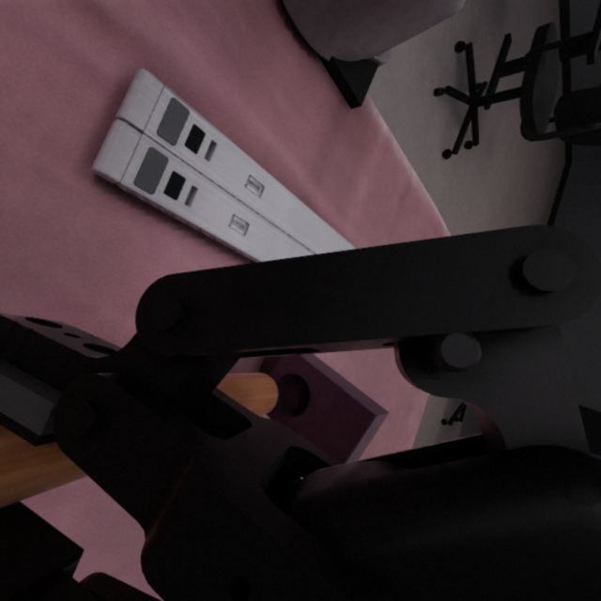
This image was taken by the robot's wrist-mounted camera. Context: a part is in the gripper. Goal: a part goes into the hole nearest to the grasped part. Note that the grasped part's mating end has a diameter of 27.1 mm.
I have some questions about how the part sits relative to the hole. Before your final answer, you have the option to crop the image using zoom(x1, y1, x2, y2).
zoom(210, 320, 340, 450)
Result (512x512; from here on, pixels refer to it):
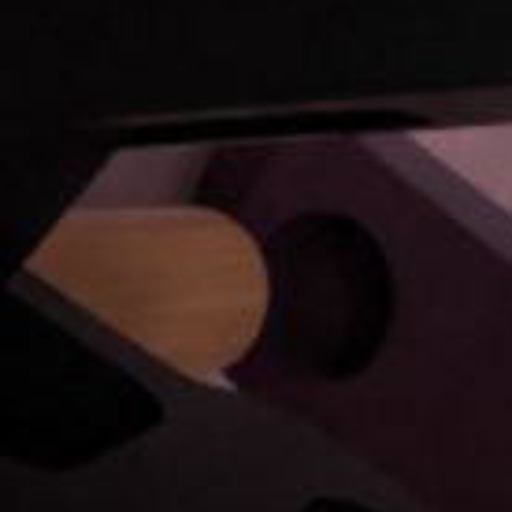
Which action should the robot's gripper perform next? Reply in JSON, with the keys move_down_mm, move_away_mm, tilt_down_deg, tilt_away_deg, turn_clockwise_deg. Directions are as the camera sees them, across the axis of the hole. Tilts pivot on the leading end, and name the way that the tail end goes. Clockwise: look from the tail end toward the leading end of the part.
{"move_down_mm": 1.0, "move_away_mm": -14.8, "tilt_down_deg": -3, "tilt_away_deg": 12, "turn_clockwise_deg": 0}
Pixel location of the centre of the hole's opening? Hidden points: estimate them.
[318, 295]
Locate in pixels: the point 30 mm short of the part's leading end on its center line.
[113, 302]
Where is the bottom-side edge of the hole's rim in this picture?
[318, 384]
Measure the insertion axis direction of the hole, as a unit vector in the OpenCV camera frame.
[0.46, 0.25, 0.85]
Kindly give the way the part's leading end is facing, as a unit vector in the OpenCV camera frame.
[0.27, 0.22, 0.94]
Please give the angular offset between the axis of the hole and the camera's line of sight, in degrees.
29 degrees
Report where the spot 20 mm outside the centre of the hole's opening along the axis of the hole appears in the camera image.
[257, 296]
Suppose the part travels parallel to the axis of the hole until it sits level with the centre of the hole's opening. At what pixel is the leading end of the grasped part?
[245, 290]
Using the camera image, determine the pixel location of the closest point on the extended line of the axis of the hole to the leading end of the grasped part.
[271, 296]
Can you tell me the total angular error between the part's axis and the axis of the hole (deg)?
12 degrees
